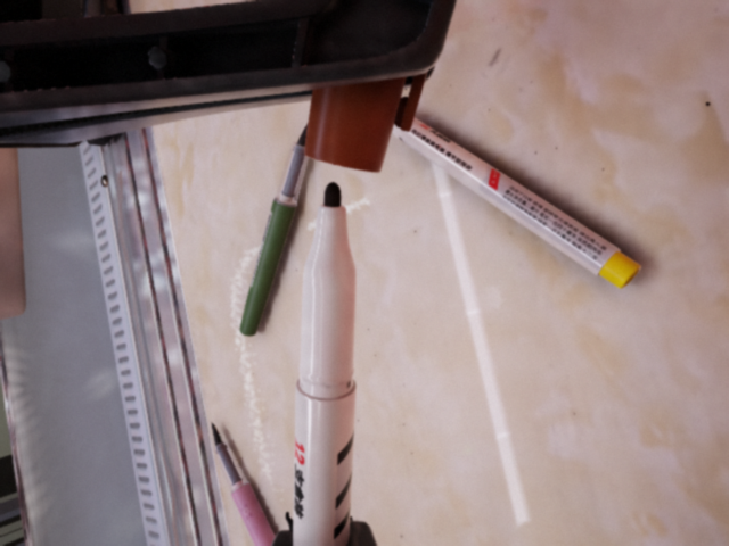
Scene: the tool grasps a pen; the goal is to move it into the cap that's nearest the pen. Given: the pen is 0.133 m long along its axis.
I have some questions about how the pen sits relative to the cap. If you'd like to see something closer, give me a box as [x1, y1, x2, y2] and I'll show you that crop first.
[210, 120, 450, 360]
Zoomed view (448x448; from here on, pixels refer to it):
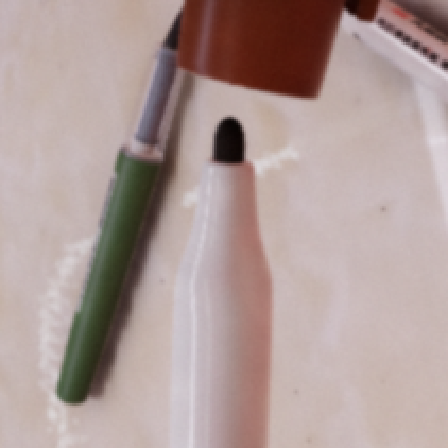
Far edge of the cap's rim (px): (247,78)
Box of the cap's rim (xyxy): [184, 68, 309, 98]
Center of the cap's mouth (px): (247,82)
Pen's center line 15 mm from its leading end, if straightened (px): (193,298)
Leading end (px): (230,116)

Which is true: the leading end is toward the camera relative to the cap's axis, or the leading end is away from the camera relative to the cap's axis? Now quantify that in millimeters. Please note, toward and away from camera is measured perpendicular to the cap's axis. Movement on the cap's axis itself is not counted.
Can't tell exactly from this view: probably between 4.0 mm toward and 6.0 mm away. A closer look or another angle would help.
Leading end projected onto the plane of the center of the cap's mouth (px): (238,78)
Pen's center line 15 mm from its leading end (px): (224,301)

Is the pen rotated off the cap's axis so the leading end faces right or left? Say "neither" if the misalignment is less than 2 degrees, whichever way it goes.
Left
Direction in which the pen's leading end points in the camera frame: [0.05, -0.95, -0.30]

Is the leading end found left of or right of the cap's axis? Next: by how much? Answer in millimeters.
Left, 0.7 mm

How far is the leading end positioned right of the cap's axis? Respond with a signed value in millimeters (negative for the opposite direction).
-0.7
